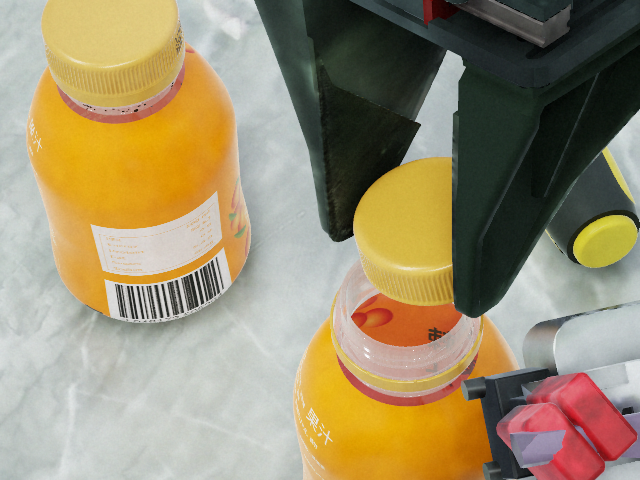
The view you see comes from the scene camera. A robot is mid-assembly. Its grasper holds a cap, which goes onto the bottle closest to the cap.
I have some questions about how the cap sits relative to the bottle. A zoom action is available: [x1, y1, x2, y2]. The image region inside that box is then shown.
[220, 70, 540, 390]
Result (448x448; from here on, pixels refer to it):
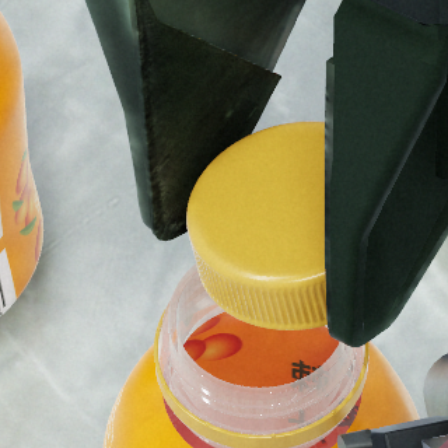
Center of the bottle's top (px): (260, 315)
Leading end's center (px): (305, 244)
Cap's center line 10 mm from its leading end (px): (295, 208)
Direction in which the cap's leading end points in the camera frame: [0.22, 0.65, 0.73]
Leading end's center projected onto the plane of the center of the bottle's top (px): (305, 284)
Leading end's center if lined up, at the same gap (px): (259, 276)
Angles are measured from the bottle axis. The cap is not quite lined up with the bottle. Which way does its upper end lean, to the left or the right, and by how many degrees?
To the left, 10°
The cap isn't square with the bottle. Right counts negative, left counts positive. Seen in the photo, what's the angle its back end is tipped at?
10°
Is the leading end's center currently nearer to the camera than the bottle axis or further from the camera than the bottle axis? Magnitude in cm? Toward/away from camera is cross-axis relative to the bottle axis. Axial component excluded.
0.7 cm further
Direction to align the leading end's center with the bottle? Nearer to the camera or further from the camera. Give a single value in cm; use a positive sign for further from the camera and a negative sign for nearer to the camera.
-0.7
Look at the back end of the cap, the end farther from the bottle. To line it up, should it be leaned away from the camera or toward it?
Toward it
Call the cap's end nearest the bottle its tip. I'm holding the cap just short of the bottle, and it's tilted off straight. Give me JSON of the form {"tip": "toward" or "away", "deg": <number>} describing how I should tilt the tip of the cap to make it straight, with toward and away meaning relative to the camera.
{"tip": "away", "deg": 6}
